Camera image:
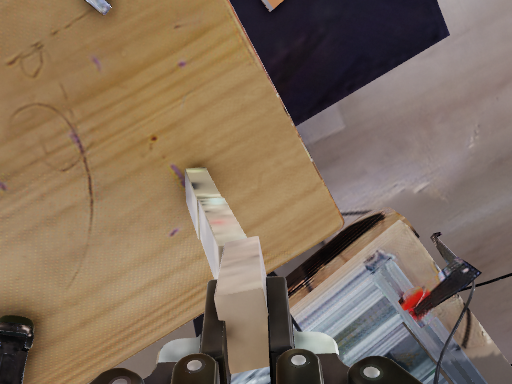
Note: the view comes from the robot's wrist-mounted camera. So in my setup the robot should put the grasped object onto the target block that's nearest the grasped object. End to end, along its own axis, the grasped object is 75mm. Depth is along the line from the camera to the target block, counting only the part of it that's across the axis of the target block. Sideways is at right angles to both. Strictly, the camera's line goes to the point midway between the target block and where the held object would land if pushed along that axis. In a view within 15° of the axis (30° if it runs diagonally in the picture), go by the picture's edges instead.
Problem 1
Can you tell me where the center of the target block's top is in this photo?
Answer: [235, 269]

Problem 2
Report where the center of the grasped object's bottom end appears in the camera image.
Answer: [247, 266]

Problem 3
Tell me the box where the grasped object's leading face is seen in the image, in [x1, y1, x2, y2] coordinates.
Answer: [224, 235, 269, 296]

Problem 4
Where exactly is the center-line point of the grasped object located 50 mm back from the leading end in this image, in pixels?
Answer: [247, 302]

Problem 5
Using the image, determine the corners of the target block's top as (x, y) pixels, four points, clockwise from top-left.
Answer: [217, 245], [250, 242], [252, 292], [219, 296]

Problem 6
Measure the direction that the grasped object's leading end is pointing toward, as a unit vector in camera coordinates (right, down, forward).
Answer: [-0.02, -0.12, 0.99]

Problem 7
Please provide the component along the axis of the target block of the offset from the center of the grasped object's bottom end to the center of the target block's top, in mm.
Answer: 10 mm

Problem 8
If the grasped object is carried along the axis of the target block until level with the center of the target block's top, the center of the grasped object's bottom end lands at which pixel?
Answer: [242, 257]

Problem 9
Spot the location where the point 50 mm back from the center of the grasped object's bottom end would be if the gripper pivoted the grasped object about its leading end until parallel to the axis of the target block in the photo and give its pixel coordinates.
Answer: [274, 324]

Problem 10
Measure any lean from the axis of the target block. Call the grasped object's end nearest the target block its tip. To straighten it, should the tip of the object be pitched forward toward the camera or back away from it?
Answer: The tip should be pitched forward toward the camera.

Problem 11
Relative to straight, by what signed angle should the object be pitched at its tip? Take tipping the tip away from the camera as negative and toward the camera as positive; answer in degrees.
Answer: +13°

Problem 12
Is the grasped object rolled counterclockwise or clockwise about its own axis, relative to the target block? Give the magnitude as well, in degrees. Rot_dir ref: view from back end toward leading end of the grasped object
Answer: Counterclockwise, 9°

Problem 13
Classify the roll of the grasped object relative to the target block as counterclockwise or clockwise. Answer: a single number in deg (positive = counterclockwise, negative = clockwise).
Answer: 9

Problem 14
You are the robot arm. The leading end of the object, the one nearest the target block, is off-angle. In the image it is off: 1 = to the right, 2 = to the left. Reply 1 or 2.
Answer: 1

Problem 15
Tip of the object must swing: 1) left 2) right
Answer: 1

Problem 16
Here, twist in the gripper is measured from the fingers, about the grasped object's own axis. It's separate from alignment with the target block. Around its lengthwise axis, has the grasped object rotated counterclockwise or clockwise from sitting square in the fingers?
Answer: Counterclockwise

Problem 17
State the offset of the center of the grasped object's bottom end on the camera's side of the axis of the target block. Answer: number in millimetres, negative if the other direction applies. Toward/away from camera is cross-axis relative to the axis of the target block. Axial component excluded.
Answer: 4

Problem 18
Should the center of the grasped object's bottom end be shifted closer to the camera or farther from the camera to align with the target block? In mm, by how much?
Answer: Farther, 4 mm
